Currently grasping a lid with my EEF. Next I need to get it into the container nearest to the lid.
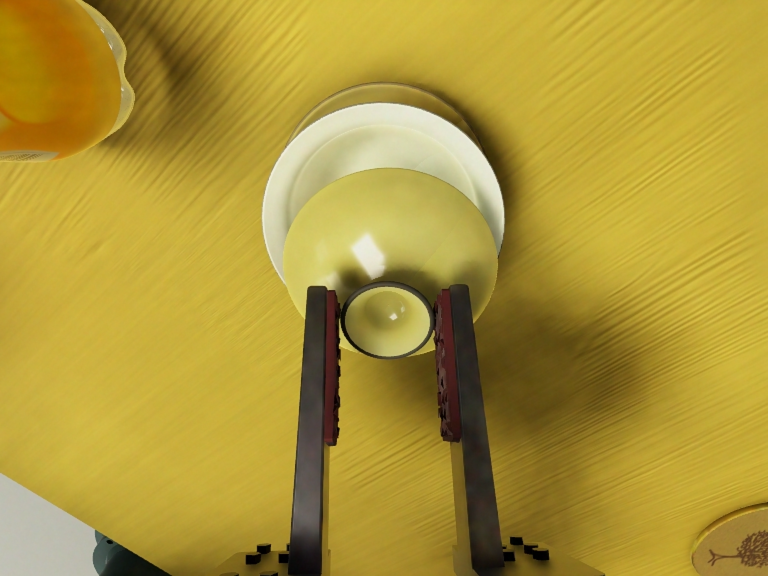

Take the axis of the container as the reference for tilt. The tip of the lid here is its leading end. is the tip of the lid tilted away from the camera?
no
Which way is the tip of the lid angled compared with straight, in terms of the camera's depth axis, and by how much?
Toward the camera, 3°
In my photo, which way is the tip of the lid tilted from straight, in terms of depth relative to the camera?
Toward the camera
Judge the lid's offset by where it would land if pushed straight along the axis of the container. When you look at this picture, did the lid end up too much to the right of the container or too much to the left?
right
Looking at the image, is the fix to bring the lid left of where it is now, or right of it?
The fix is to bring it left.
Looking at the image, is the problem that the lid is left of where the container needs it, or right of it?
It's right of it.
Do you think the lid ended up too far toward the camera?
No
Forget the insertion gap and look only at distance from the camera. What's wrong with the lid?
Too far from the camera.
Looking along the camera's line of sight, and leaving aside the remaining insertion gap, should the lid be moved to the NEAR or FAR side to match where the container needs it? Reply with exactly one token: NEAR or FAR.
NEAR
